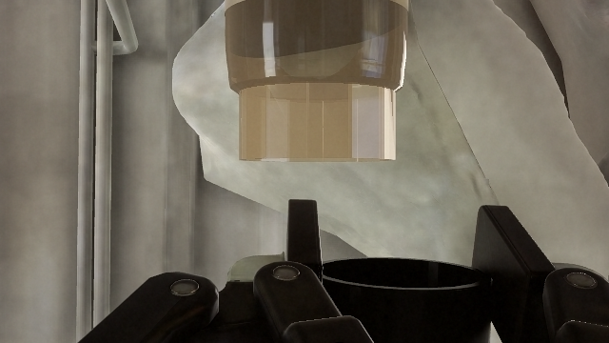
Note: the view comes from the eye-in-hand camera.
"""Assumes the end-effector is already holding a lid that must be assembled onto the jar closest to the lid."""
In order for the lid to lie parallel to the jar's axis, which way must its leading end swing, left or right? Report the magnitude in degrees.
1° left
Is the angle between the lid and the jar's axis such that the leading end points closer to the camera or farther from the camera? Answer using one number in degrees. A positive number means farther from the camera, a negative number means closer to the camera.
-2
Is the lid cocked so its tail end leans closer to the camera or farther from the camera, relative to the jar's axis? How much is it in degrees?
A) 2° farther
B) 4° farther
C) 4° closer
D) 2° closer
A
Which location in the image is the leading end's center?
(398, 271)
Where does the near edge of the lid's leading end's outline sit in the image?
(404, 289)
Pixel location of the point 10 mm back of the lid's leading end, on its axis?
(397, 312)
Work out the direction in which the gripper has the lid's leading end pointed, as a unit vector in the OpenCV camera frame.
[0.02, -1.00, -0.03]
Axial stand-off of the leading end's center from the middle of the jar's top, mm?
26.5 mm
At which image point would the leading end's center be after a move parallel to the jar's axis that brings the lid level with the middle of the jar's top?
(399, 161)
